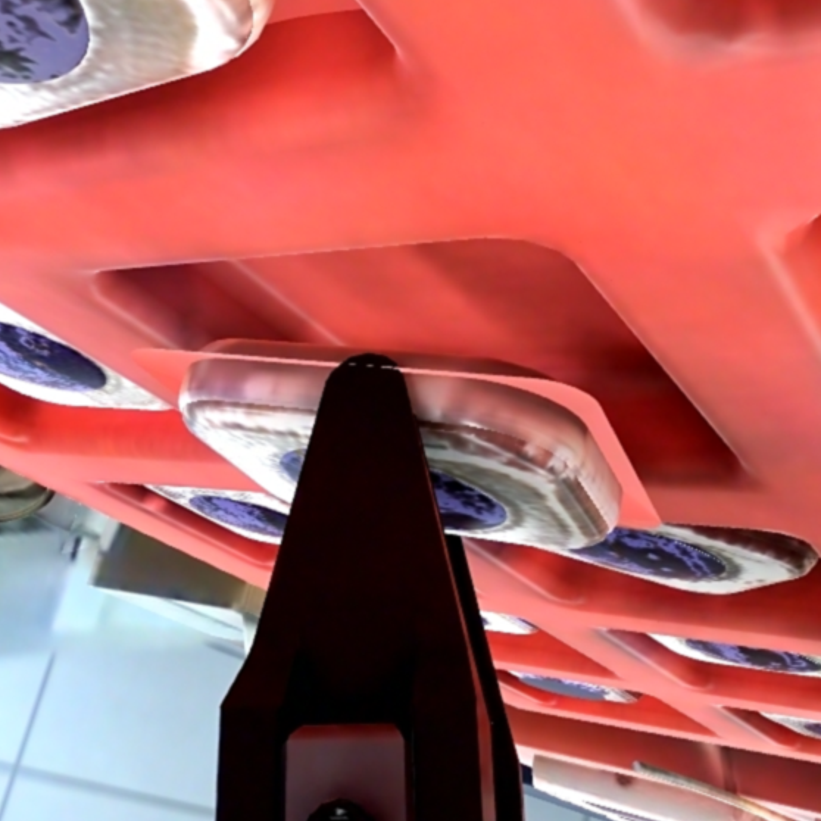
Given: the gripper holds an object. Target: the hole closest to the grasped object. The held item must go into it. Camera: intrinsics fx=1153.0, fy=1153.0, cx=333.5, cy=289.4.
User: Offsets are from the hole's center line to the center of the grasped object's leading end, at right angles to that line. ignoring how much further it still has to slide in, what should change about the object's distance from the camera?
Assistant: make it closer
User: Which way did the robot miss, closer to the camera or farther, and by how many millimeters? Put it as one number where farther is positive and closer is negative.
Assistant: +7 mm
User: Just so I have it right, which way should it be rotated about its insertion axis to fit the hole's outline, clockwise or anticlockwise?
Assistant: Anticlockwise
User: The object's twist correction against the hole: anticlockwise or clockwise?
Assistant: The twist correction is anticlockwise.
